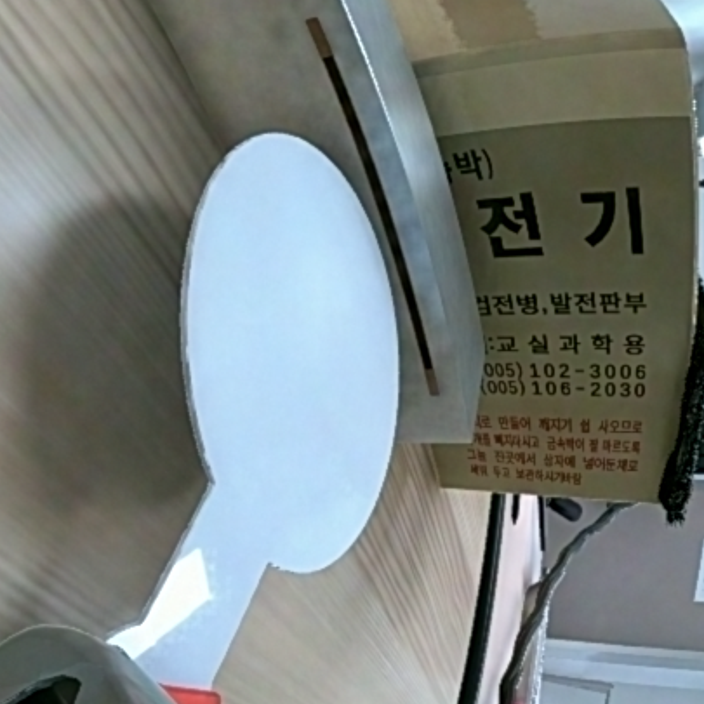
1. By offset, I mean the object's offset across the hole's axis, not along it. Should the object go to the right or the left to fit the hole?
It should go to the right.
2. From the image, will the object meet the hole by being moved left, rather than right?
No
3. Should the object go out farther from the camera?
No
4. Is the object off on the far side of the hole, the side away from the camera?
Yes
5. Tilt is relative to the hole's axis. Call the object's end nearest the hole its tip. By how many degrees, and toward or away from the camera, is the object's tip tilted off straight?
6.3 degrees, toward the camera.
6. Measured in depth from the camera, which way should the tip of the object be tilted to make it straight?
Away from the camera
